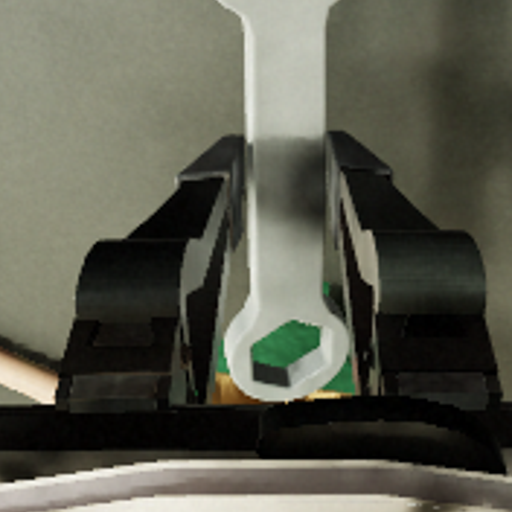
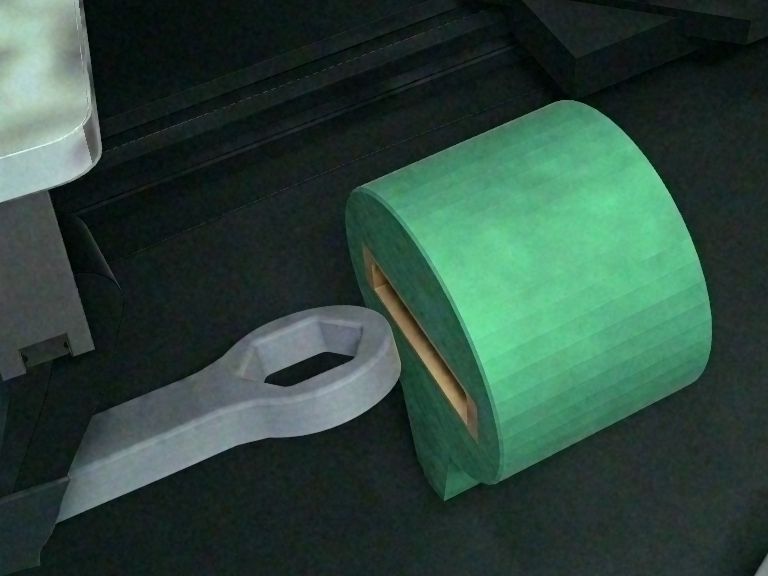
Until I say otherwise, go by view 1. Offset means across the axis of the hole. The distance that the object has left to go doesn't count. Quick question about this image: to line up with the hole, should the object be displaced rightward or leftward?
It should be displaced leftward.

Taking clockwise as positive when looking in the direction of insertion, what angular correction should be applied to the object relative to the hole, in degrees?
28°

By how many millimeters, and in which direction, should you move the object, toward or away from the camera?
1 mm away from the camera

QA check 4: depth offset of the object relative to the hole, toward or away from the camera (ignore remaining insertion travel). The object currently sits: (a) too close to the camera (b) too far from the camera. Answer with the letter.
a

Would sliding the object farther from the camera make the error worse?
No

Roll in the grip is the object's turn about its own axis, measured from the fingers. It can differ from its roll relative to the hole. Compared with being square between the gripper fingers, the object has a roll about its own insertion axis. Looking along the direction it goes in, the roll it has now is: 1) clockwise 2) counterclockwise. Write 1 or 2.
2

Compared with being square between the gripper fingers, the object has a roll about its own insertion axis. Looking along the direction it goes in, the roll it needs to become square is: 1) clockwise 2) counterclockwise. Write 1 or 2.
1

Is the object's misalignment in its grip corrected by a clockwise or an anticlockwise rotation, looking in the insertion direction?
Clockwise

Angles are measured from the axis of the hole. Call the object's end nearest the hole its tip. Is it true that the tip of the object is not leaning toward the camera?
Yes

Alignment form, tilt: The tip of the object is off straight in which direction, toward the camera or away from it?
The tip is off straight by 2° away from the camera.
